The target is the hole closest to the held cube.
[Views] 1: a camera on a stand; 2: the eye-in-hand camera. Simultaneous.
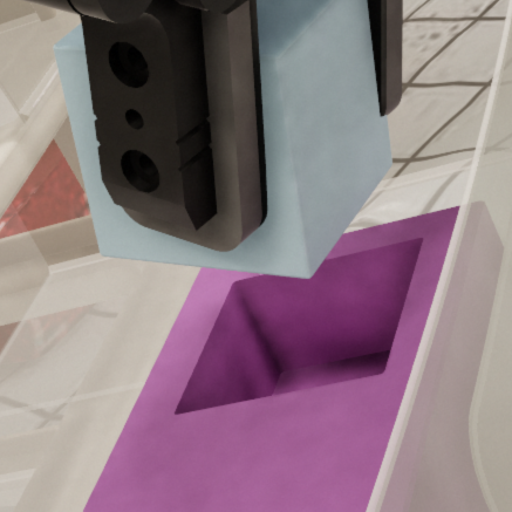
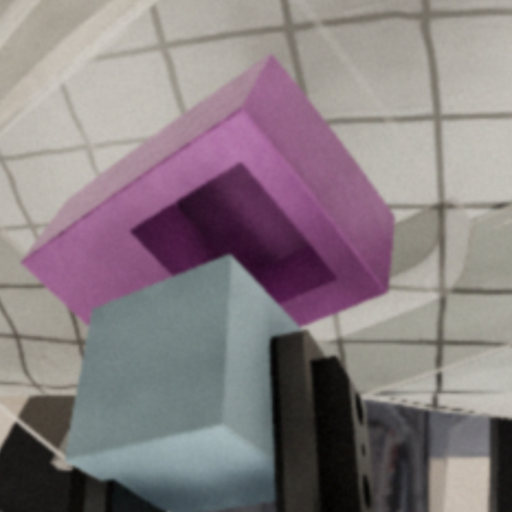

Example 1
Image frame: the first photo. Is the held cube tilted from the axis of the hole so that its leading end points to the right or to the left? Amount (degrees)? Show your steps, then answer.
Leading end at (250, 210)
10 mm back along its center line: (240, 153)
If it were straight, that would be at (223, 157)
The difference has a component of 17.0 px to the right
At about 6.55 px/mm, that's 17.0 / 6.55 = 2.6 mm
Its rear end leans asin(2.6 / 10) = 15° that way, so its leading end points to the left
Answer: 15 degrees left

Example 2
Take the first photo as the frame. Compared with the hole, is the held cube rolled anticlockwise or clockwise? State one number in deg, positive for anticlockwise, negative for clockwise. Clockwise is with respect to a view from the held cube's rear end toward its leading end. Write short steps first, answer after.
Across its leading end, its midline runs from (152, 201) to (354, 219)
Matched to the hole, that would run from (145, 209) to (360, 210)
So it's rolled about 9° clockwise
Answer: -9

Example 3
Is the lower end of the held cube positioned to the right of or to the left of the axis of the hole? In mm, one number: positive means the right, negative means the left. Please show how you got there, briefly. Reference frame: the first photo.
Leading end at (250, 210), hole at (302, 323)
Gap along the axis ≈ 23.0 mm
Pushed straight in, it lands at (308, 325)
Its miss has a component of 5.2 px to the right
Scale that way ≈ 6.15 px/mm
Offset = 5.2 / 6.15 = 0.8 mm
Answer: +0.8

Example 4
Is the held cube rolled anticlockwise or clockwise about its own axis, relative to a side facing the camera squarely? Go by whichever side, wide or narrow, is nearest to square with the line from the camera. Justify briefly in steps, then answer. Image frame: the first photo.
Across its leading end, its midline runs from (152, 201) to (354, 219)
Square to the camera, that would run from (139, 229) to (361, 191)
So it's rolled about 29° clockwise
Answer: Clockwise

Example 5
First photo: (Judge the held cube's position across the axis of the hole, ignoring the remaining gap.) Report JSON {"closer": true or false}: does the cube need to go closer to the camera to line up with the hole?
{"closer": false}

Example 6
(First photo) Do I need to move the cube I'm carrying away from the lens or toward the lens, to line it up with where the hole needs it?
I need to move it away from the lens.

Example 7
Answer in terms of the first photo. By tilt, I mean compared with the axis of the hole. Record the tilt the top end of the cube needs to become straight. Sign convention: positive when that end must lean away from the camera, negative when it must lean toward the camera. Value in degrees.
5°

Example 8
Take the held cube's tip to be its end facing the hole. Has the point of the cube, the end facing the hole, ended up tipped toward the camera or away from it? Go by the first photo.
Away from it
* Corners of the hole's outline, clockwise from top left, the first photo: (233, 281), (424, 236), (383, 373), (173, 415)
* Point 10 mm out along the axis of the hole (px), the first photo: (277, 274)
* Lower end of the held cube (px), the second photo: (205, 325)
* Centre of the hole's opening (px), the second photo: (231, 253)
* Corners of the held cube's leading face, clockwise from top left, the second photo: (91, 308), (230, 252), (315, 342), (187, 380)
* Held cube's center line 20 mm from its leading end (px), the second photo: (199, 409)
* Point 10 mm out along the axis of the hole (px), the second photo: (220, 280)
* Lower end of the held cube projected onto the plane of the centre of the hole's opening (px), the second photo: (232, 259)

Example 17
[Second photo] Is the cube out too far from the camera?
Yes

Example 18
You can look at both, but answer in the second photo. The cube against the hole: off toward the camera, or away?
away
